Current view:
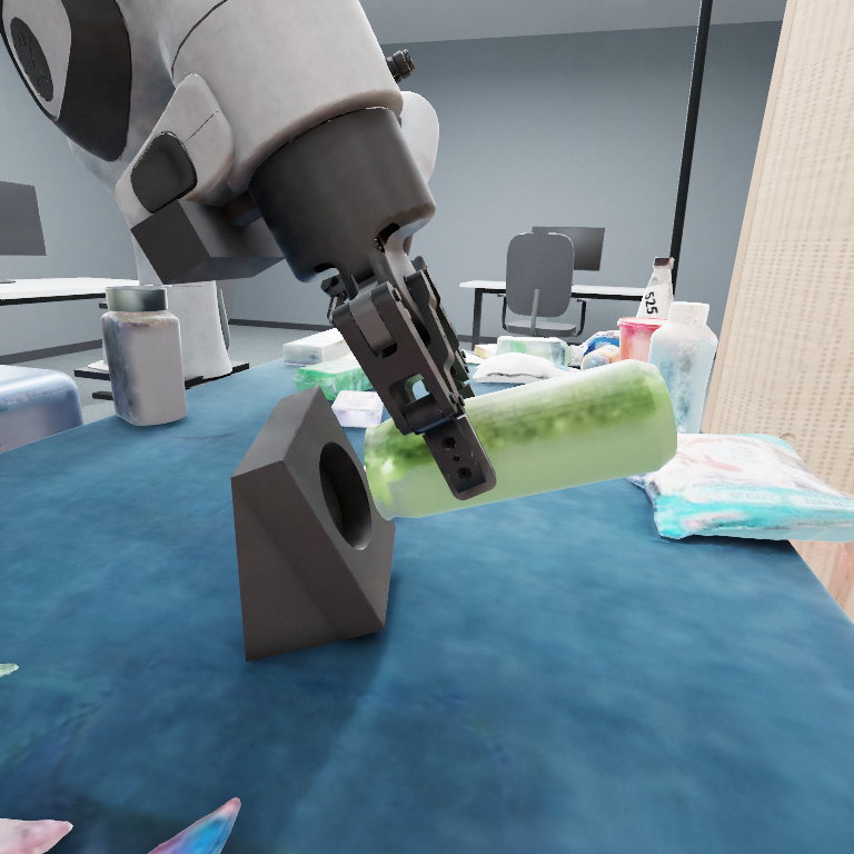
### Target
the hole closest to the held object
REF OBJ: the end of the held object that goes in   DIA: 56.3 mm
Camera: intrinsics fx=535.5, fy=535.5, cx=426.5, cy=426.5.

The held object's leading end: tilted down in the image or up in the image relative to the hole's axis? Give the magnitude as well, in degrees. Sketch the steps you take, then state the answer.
Leading end at (379, 472)
50 mm back along its center line: (469, 453)
If it were straight, that would be at (466, 443)
The difference has a component of 10.6 px down in the image
At about 1.91 px/mm, that's 10.6 / 1.91 = 5.5 mm
Its tail end leans asin(5.5 / 50) = 6° that way, so its leading end points up in the image
Final answer: up, 6°
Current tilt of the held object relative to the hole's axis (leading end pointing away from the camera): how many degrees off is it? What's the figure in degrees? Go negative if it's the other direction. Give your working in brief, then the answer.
If it were straight, the held object would be seen about 73° from end-on
It's seen about 74° from end-on
Its tail end leans 74 - 73 = 1° farther from the camera, so its leading end points closer to the camera
Final answer: -1
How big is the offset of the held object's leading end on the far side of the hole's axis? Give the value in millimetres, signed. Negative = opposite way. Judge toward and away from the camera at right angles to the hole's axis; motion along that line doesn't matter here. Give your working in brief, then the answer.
Leading end at (379, 472), hole at (347, 494)
Gap along the axis ≈ 21.7 mm
Pushed straight in, it lands at (343, 484)
Its miss has a component of 0.5 px closer to the camera
Scale that way ≈ 0.67 px/mm
Offset = 0.5 / 0.67 = 0.7 mm
Final answer: -0.7
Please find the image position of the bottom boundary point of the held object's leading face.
(389, 520)
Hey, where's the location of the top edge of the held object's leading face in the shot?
(369, 424)
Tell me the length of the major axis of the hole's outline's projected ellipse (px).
112 px
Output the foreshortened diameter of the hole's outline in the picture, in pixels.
42 px
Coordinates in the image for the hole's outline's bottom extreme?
(364, 548)
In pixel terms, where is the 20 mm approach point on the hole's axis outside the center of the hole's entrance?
(380, 483)
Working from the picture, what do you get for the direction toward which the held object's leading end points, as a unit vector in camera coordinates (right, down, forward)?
[-0.96, 0.22, 0.17]
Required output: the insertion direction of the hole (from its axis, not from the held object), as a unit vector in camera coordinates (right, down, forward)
[-0.93, 0.32, 0.19]
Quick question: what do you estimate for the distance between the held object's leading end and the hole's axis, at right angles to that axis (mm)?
6.2 mm
